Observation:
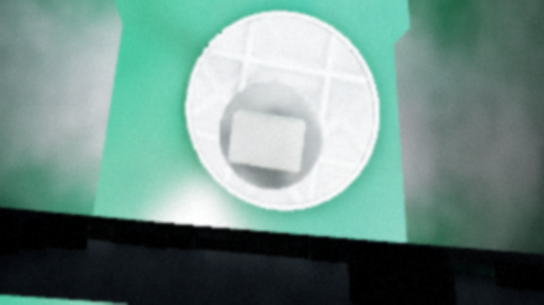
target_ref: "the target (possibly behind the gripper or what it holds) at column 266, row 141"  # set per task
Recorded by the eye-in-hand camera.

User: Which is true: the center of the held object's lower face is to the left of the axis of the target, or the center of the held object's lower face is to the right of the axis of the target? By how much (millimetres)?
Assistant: 2.1 mm left
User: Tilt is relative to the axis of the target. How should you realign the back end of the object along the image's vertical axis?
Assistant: Tilt it down
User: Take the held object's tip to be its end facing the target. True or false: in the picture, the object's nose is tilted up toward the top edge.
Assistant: False
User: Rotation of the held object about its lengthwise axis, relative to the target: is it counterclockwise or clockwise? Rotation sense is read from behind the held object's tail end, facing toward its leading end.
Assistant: Counterclockwise
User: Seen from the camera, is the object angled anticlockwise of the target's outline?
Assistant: Yes
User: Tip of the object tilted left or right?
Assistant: Left
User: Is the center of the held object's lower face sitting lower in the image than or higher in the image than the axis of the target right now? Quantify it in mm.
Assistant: 5.1 mm higher
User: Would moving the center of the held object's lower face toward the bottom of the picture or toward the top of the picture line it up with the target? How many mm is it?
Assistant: 5.1 mm down
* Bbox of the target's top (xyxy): [225, 109, 307, 175]
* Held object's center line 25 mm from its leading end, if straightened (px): (246, 152)
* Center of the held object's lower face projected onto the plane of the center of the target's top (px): (257, 120)
